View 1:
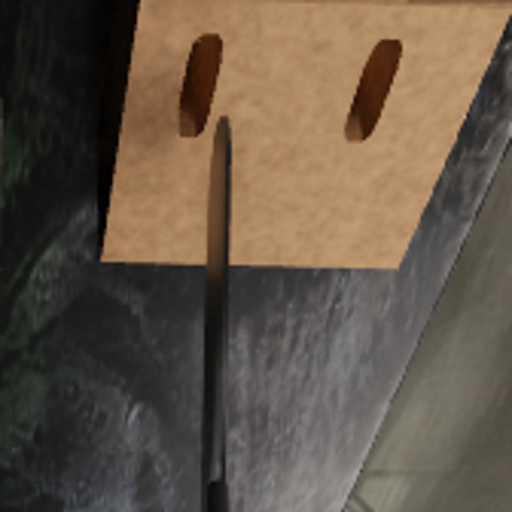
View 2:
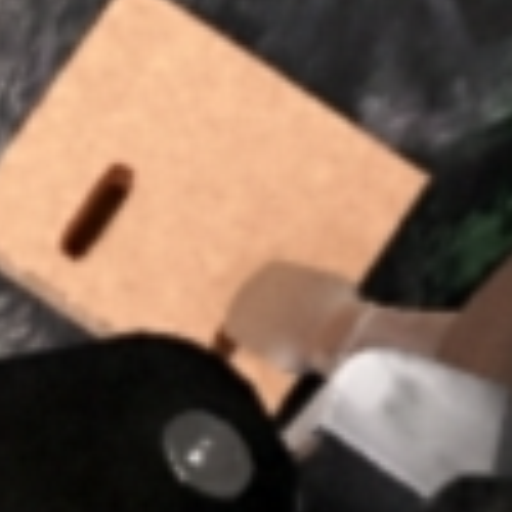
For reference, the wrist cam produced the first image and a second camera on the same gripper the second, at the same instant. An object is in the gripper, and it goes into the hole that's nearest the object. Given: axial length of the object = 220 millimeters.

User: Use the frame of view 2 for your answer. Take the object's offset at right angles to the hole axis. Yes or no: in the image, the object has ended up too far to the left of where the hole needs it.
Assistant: Yes

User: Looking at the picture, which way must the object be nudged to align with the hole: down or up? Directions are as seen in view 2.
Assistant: Down

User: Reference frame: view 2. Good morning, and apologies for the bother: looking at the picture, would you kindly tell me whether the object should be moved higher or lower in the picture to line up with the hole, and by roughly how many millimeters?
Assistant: Lower, by 3.0 mm

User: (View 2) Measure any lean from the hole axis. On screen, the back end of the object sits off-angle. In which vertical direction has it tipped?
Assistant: Down
